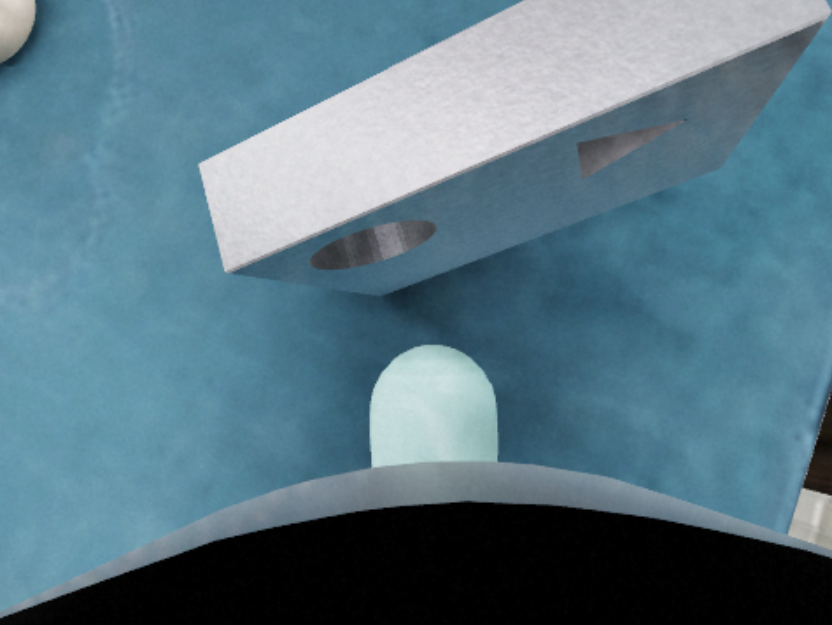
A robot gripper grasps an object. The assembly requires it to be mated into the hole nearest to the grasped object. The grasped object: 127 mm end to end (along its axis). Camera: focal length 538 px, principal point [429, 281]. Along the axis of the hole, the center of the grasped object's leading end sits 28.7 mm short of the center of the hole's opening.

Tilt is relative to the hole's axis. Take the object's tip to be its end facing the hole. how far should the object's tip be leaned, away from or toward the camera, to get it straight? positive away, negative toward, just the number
+7°
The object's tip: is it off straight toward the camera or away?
Toward, by 7°.
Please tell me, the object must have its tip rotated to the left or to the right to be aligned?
To the left.
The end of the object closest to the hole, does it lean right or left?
It leans right.
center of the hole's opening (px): [374, 246]
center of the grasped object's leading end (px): [431, 344]
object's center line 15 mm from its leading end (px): [432, 403]
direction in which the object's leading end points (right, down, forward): [-0.02, -1.00, 0.08]
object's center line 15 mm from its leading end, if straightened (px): [449, 401]
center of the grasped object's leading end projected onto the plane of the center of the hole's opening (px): [399, 241]
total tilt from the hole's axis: 17°
